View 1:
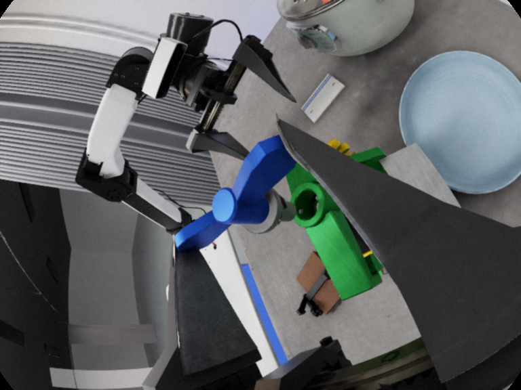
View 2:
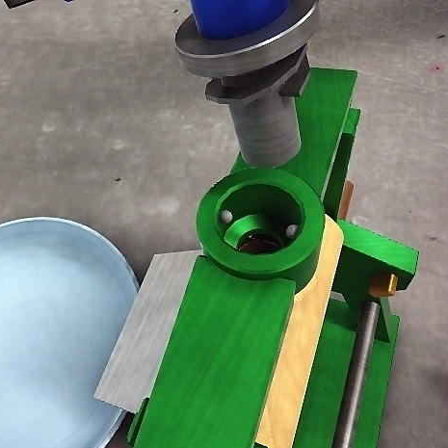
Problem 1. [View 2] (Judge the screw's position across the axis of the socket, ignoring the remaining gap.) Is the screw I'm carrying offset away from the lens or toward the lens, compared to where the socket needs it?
It's offset away from the lens.

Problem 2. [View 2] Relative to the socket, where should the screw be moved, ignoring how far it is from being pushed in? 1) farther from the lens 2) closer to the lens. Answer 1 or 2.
2

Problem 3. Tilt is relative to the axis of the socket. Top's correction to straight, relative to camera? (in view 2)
12° toward the camera.

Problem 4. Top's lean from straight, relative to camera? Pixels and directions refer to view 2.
12° away from the camera.

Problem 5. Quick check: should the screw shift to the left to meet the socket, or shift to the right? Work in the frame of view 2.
It should shift to the left.

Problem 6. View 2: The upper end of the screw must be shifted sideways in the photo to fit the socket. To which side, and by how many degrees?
Right, 8°

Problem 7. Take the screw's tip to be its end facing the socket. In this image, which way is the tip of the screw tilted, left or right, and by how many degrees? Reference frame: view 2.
Right, 8 degrees

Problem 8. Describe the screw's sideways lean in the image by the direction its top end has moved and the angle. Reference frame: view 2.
Left, 8°
